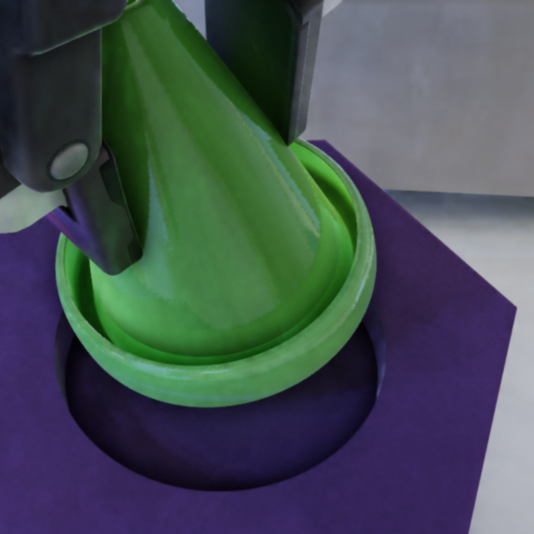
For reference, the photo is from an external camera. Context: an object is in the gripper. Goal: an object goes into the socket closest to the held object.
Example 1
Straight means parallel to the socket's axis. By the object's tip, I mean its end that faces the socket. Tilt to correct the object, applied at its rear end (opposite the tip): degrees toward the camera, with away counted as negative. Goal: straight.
-3.7°
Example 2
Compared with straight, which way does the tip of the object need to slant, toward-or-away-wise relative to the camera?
Toward the camera
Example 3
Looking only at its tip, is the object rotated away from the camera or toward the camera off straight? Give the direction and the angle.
Away from the camera, 3.7°
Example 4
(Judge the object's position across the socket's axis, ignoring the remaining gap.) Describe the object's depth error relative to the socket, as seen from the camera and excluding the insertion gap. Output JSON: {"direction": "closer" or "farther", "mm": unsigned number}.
{"direction": "farther", "mm": 12.7}
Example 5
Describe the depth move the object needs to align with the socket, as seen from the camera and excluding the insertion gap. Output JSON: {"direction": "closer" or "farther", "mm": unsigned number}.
{"direction": "closer", "mm": 12.7}
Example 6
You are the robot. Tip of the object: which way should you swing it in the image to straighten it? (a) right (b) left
b
